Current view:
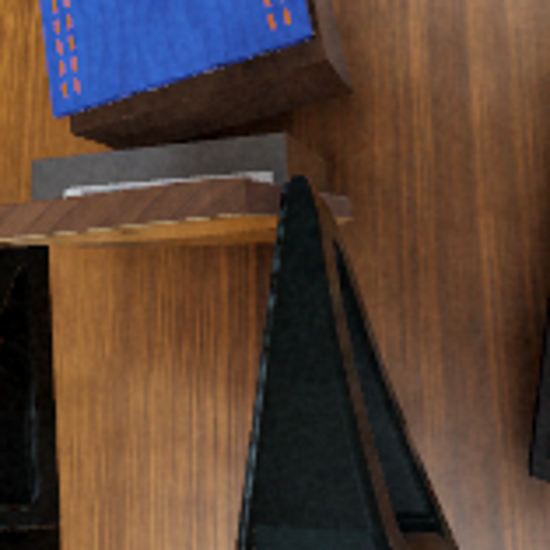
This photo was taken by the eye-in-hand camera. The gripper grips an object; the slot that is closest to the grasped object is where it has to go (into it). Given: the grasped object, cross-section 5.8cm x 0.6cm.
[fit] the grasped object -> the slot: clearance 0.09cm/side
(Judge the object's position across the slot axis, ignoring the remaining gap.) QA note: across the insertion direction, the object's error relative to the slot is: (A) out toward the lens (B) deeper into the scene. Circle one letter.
A

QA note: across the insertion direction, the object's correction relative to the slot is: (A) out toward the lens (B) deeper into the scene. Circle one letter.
B

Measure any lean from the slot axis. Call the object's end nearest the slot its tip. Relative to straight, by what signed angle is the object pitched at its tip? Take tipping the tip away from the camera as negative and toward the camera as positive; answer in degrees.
-2.2°

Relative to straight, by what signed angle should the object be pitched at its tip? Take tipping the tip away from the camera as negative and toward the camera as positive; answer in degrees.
+2.2°

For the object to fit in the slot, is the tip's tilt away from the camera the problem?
Yes

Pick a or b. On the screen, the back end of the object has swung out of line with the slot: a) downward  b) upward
a

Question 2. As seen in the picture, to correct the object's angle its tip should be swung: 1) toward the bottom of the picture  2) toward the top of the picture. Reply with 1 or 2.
1

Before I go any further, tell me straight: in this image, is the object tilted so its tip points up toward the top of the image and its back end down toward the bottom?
Yes

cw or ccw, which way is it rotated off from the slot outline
ccw
